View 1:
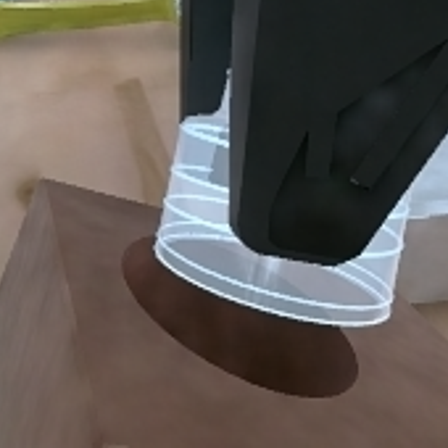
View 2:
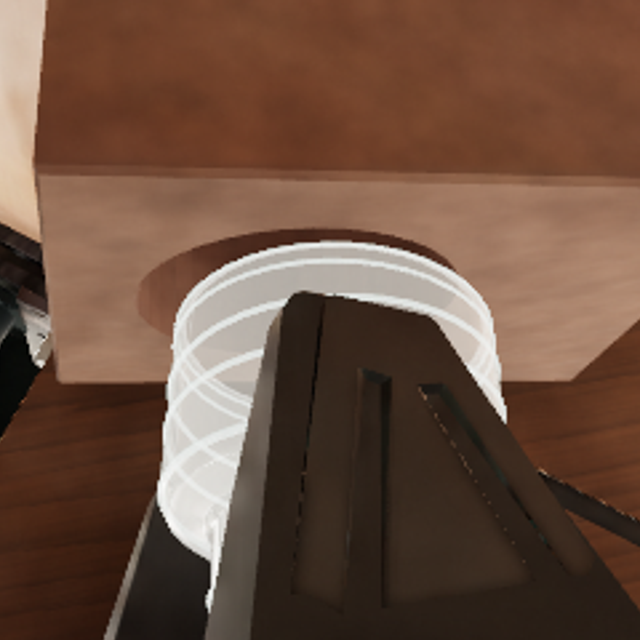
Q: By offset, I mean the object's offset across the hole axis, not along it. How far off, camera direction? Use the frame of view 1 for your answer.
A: 2.3 mm too far from the camera.
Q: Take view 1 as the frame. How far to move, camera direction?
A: 2.3 mm toward the camera.
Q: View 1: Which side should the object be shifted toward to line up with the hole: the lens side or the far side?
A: the lens side
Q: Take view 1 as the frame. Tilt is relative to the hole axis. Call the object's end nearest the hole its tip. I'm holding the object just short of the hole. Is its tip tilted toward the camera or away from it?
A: Toward the camera.
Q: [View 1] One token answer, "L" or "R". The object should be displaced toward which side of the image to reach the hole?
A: L
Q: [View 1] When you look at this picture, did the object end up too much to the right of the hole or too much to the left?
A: right
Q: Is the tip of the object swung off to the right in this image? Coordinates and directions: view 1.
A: Yes.
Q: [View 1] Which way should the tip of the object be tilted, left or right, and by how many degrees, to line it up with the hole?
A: Left, 11.7 degrees
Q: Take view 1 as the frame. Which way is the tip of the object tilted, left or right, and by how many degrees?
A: Right, 11.7 degrees
